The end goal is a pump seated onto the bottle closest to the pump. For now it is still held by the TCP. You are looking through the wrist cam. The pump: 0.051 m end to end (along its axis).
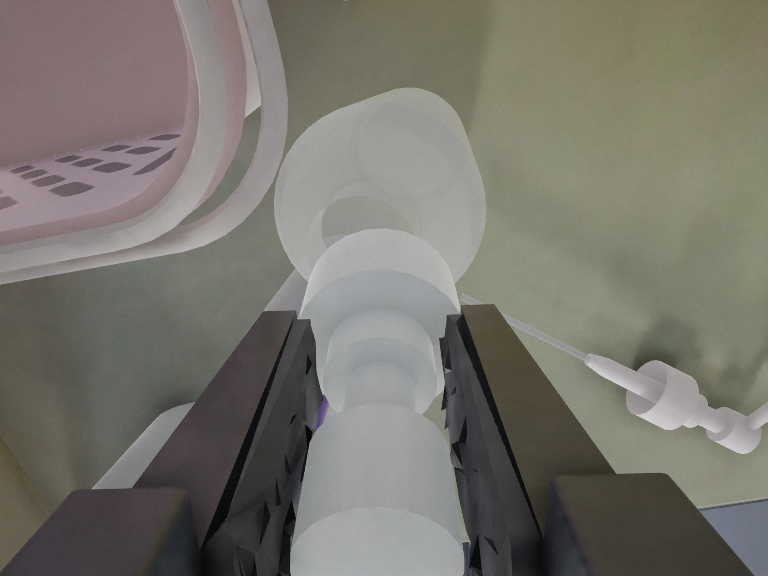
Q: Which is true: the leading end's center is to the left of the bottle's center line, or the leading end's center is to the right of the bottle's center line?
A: Right

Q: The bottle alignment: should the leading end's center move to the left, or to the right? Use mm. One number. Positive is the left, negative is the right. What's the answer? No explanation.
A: +5.8

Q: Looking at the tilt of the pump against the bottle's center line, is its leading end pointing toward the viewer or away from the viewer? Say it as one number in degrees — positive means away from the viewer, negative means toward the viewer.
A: -6

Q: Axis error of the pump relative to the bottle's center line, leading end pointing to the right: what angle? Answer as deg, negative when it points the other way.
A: -7

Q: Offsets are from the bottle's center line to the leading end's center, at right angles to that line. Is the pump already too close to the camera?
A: No

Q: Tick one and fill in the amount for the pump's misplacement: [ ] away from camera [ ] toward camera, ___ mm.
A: Away from camera, 5.5 mm
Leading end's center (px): (381, 295)
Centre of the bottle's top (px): (370, 230)
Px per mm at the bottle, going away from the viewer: 5.0
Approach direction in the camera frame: [0.10, -0.37, 0.92]
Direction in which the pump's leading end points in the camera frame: [0.01, -0.50, 0.87]
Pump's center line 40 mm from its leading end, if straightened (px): (340, 443)
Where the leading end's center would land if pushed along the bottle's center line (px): (389, 265)
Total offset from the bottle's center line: 8.0 mm
